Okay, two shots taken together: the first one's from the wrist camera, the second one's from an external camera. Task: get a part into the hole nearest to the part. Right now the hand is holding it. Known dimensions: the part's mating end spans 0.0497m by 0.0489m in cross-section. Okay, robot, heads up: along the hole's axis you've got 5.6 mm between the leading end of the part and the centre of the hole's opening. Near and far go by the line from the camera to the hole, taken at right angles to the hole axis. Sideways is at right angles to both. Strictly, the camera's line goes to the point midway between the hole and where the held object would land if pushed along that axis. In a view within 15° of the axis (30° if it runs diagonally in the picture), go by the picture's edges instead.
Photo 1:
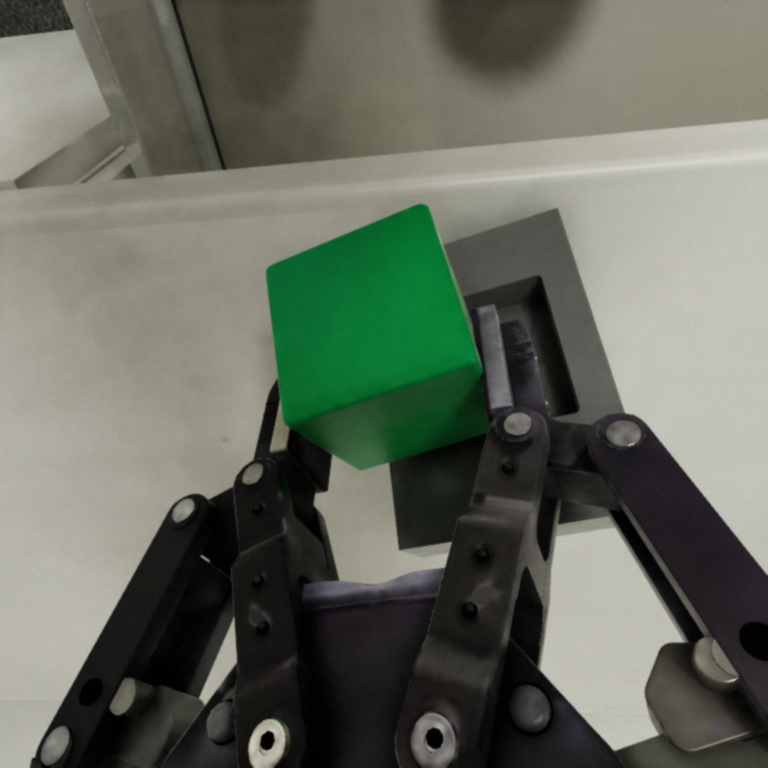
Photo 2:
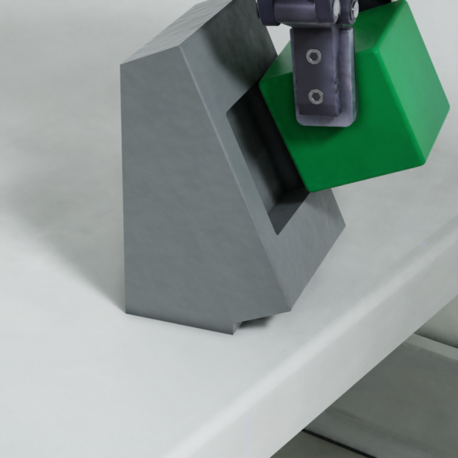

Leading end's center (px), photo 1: (412, 382)
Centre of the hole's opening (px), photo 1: (482, 358)
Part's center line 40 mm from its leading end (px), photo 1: (370, 325)
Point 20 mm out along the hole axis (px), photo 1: (469, 330)
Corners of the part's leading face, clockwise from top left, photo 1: (334, 344), (463, 297), (506, 428), (358, 473)
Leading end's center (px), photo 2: (300, 112)
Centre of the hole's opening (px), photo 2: (273, 150)
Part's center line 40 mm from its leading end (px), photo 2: (392, 86)
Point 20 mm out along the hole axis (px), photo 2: (320, 137)
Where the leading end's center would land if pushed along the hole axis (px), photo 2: (287, 115)
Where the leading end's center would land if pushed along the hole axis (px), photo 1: (417, 388)
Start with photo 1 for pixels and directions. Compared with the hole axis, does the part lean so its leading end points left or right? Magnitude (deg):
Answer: Left, 0.9 degrees
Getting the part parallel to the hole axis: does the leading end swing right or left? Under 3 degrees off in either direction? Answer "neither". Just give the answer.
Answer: neither
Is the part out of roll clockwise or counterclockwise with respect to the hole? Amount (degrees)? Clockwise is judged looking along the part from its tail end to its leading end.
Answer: Counterclockwise, 5.5 degrees
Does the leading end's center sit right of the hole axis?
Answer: No
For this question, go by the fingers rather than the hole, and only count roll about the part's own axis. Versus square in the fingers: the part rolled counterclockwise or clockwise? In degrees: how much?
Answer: Counterclockwise, 6.8 degrees
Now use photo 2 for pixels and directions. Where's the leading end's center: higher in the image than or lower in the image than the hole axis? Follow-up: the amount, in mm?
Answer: Higher, 11 mm
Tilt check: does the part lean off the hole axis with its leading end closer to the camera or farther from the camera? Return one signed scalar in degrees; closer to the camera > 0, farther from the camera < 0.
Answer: -1.0
